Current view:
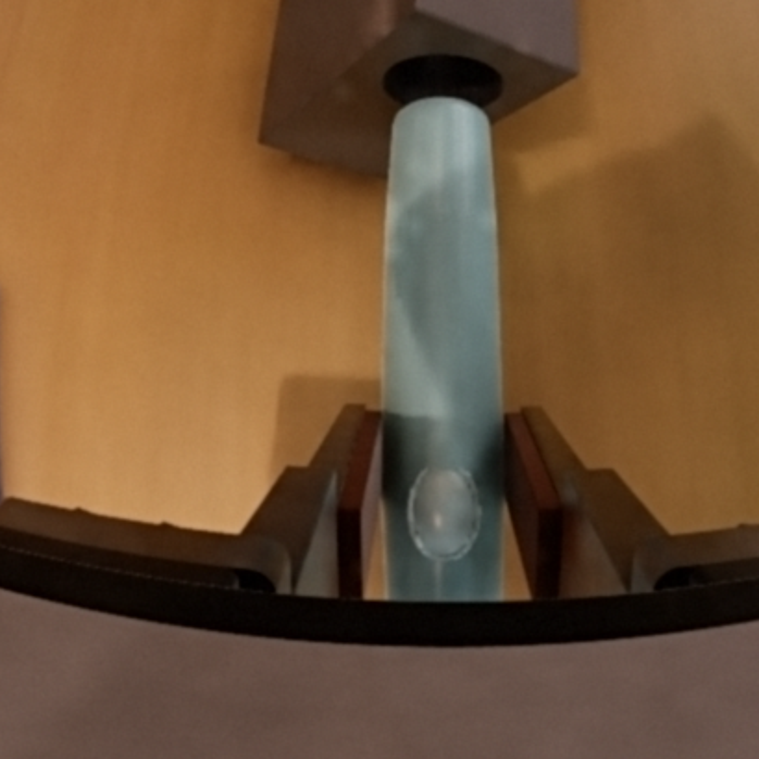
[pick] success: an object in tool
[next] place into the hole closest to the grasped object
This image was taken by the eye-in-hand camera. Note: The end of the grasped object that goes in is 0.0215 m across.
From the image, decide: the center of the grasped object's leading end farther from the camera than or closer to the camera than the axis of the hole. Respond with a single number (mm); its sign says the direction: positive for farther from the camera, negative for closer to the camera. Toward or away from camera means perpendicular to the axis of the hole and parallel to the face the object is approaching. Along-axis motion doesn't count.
-3
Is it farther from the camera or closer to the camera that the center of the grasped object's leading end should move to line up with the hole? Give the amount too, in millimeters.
3 mm farther
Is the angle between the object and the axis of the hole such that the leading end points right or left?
Left
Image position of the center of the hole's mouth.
[443, 85]
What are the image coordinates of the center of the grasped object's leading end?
[441, 114]
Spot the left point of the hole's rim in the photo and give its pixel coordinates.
[381, 83]
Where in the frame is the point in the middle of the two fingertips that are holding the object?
[442, 449]
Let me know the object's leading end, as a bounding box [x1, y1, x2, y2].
[396, 93, 486, 133]
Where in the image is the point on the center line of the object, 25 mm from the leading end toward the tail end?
[441, 229]
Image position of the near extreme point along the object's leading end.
[441, 93]
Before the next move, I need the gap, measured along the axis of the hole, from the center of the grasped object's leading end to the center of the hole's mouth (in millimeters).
8
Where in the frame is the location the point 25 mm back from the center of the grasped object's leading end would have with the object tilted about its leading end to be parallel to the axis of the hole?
[437, 229]
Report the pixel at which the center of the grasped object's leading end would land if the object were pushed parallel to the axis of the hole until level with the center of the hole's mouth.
[442, 78]
